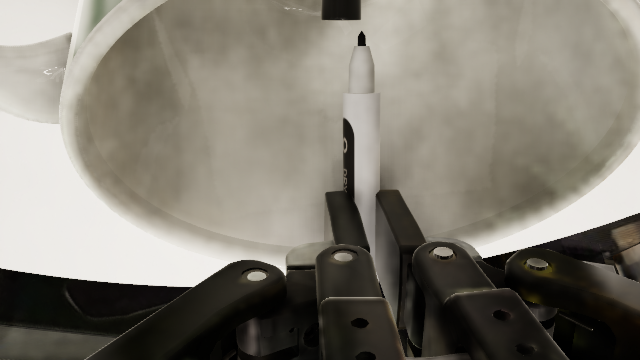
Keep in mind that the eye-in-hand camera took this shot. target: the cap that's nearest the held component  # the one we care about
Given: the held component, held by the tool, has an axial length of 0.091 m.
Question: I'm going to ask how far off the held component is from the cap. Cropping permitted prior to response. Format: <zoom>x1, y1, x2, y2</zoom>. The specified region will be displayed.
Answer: <zoom>280, 0, 450, 170</zoom>
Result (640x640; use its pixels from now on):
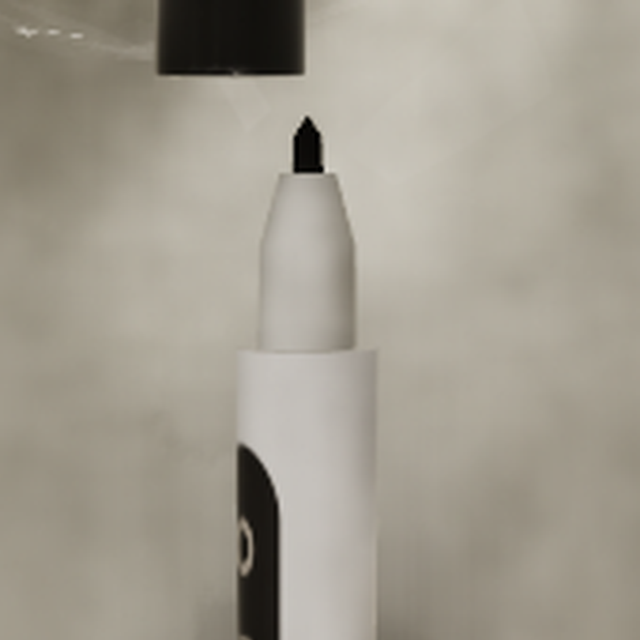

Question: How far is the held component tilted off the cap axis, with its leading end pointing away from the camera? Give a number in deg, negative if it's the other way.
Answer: 1
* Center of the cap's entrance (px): (230, 76)
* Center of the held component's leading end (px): (307, 114)
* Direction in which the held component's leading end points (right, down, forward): [-0.01, -0.98, -0.22]

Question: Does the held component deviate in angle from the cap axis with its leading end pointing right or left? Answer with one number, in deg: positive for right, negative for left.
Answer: -1

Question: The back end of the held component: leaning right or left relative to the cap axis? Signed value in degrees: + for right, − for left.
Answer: 1
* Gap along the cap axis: 2.5 mm
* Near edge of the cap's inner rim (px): (229, 75)
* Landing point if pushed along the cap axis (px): (308, 76)
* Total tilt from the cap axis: 1°
